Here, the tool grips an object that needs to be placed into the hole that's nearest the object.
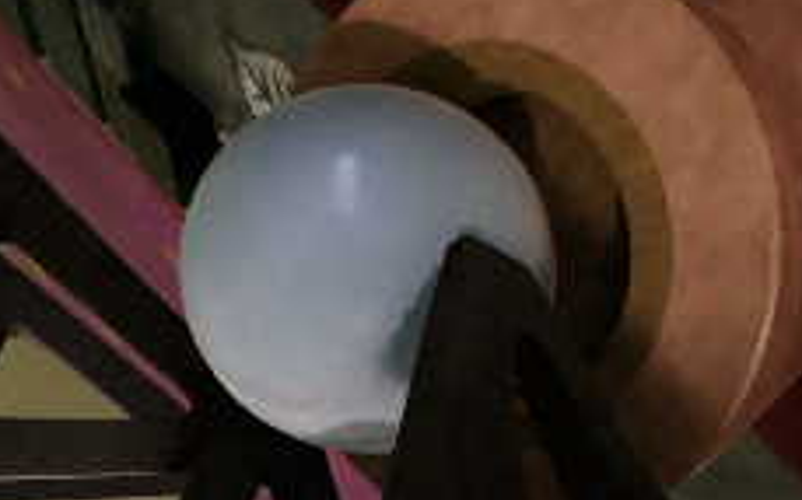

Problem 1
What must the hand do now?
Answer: Shift the object 1.0 mm up in the image and 5.5 mm towards the camera. Then guide it straight in.
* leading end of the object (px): (413, 264)
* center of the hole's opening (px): (470, 253)
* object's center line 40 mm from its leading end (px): (243, 288)
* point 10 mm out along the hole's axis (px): (438, 256)
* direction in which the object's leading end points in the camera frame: [0.58, -0.16, 0.80]
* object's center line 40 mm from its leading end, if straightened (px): (243, 282)
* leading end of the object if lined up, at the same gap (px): (438, 256)
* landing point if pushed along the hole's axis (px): (445, 260)
